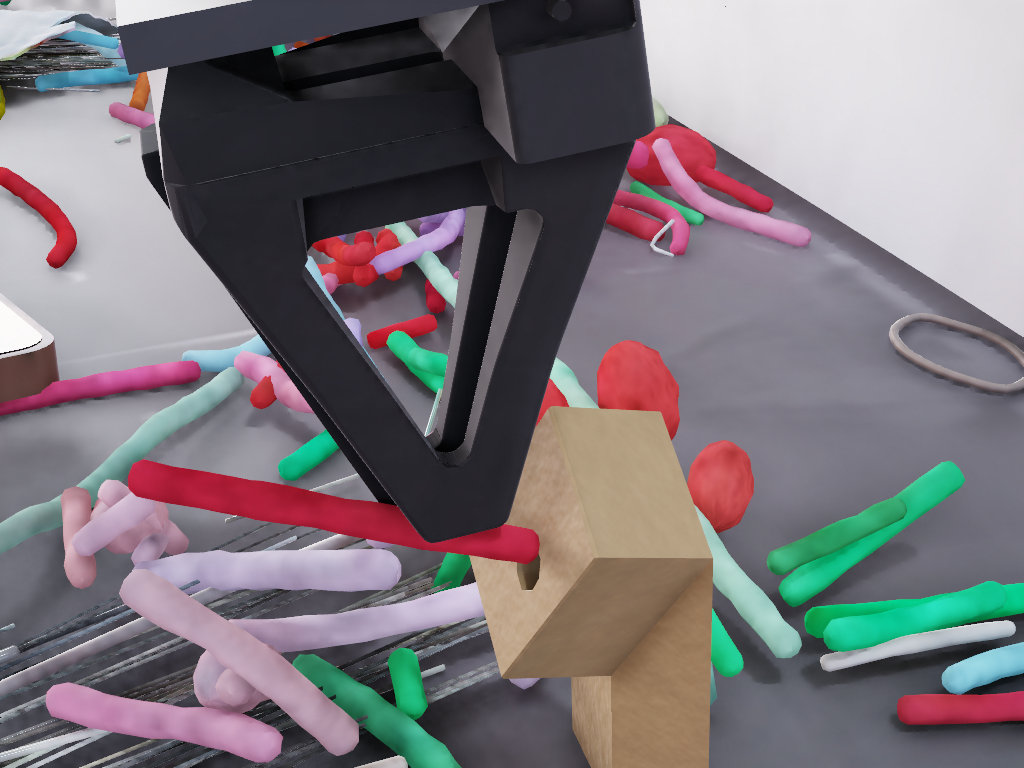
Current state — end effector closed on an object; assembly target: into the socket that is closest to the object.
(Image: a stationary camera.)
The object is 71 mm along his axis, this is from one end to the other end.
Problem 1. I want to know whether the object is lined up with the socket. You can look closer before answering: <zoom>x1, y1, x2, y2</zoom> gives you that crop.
<zoom>340, 420, 610, 690</zoom>
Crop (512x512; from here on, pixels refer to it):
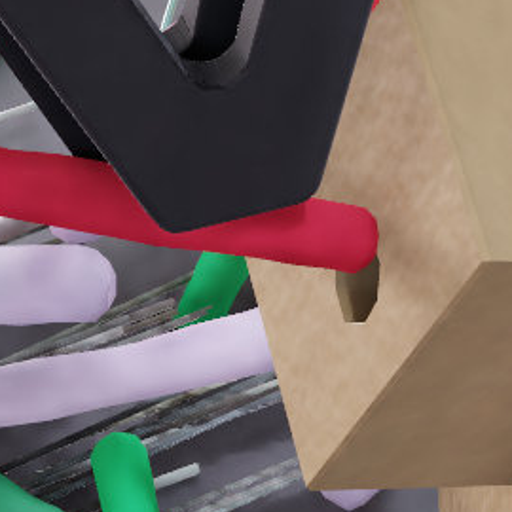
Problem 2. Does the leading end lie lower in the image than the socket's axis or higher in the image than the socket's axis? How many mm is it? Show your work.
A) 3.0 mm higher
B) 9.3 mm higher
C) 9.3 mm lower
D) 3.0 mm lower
Leading end at [373, 242], socket at [356, 275]
Gap along the axis ≈ 1.9 mm
Pushed straight in, it lands at [392, 243]
Its miss has a component of 32.8 px up in the image
Scale that way ≈ 10.93 px/mm
Offset = 32.8 / 10.93 = 3.0 mm
Final answer: A
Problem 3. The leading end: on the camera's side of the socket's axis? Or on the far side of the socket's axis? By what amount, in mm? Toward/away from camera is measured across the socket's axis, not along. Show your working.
Leading end at [373, 242], socket at [356, 275]
Gap along the axis ≈ 1.9 mm
Pushed straight in, it lands at [392, 243]
Its miss has a component of 35.5 px towards the camera
Scale that way ≈ 5.08 px/mm
Offset = 35.5 / 5.08 = 7.0 mm
Final answer: 7.0 mm to the camera's side
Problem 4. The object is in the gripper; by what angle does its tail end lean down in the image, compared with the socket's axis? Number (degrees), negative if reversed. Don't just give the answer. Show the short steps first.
Leading end at [373, 242]
30 mm back along its center line: [60, 187]
If it were straight, that would be at [67, 240]
The difference has a component of 53.3 px up in the image
At about 11.51 px/mm, that's 53.3 / 11.51 = 4.6 mm
Its tail end leans asin(4.6 / 30) = 9° that way, so its leading end points down in the image
Final answer: -9
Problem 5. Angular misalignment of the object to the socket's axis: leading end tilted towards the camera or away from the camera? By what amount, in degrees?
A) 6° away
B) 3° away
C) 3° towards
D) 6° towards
D
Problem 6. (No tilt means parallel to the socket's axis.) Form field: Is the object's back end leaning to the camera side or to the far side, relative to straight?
The back end leans 6° to the far side.
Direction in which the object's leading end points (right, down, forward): [0.92, 0.20, 0.34]
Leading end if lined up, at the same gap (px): [338, 275]
